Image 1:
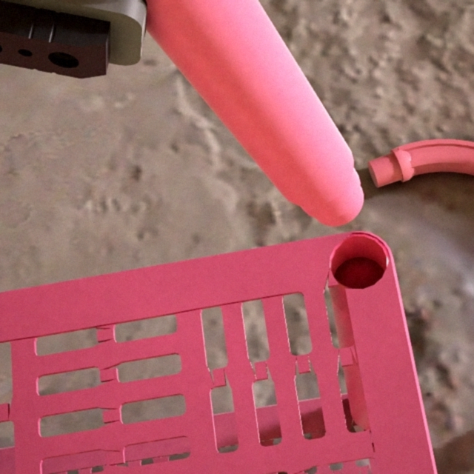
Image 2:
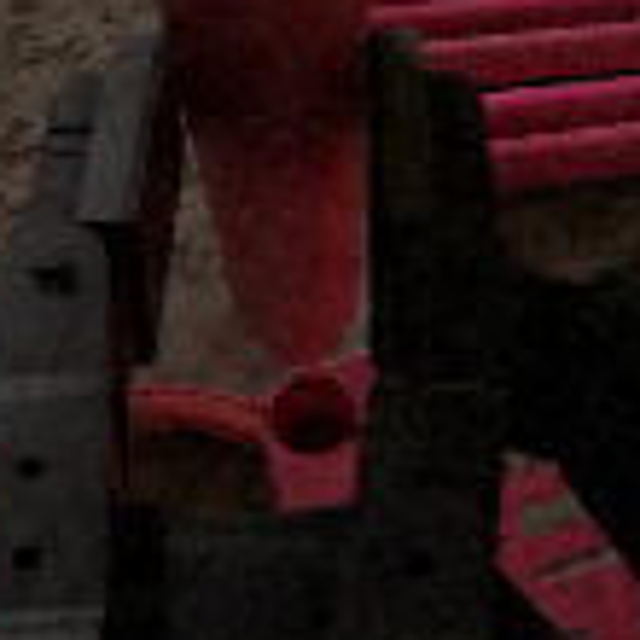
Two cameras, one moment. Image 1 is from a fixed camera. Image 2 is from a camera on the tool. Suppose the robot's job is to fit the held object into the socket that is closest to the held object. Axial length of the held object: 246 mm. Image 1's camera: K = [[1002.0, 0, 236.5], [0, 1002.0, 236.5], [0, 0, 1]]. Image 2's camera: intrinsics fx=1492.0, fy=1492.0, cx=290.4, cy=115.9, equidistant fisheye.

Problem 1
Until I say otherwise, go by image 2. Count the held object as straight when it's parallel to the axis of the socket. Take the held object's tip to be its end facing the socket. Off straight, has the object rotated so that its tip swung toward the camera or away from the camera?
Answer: Away from the camera

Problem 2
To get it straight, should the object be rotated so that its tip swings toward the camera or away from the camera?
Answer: Toward the camera

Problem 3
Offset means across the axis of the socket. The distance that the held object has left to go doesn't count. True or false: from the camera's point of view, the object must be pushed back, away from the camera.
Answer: True
